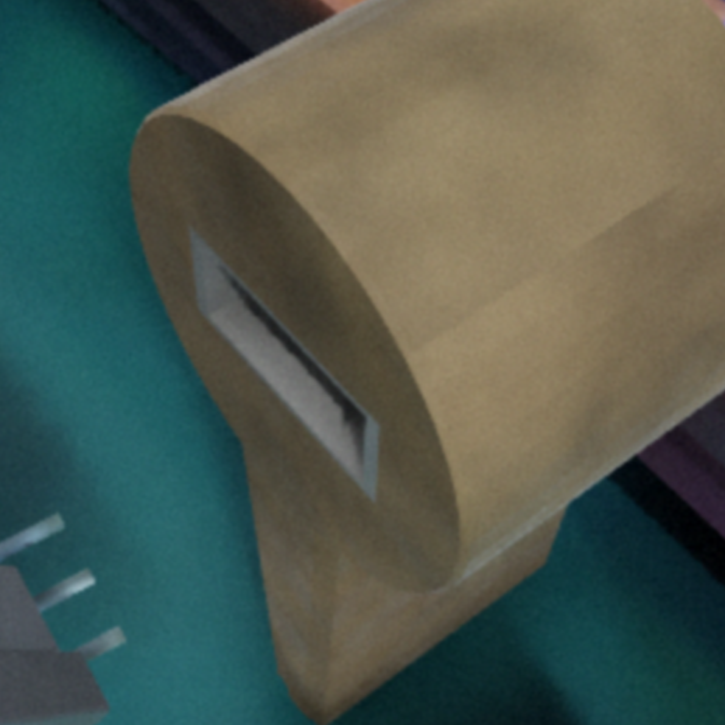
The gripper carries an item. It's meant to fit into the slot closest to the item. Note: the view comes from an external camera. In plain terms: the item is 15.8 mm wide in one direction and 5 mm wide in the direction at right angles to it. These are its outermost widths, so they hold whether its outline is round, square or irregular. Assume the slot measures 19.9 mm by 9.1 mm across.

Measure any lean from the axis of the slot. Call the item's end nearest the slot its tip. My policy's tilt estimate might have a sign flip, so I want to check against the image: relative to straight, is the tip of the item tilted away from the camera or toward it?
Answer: The tip is tilted toward the camera.
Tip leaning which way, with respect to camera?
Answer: Toward the camera.
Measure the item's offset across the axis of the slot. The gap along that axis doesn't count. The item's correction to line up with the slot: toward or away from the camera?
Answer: Toward
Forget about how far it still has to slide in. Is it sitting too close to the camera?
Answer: No
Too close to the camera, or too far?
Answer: Too far.
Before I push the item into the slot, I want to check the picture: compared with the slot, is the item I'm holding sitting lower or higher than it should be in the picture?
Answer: lower
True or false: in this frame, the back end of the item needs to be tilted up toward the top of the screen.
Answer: False
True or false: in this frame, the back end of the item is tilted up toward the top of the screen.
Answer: True
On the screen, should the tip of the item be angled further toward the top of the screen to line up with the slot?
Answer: Yes
